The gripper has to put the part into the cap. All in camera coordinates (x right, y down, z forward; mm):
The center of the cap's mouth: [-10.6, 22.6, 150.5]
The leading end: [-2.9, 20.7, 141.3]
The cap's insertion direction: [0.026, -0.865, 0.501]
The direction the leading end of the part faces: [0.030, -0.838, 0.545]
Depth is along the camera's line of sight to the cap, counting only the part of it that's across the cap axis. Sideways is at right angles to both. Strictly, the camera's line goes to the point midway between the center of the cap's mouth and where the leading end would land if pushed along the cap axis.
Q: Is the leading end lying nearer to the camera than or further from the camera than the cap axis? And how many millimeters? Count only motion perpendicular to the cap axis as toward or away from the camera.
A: Nearer, 9 mm

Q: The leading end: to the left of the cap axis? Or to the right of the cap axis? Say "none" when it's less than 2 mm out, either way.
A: Right

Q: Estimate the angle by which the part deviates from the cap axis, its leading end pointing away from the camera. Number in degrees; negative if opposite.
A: 2.9
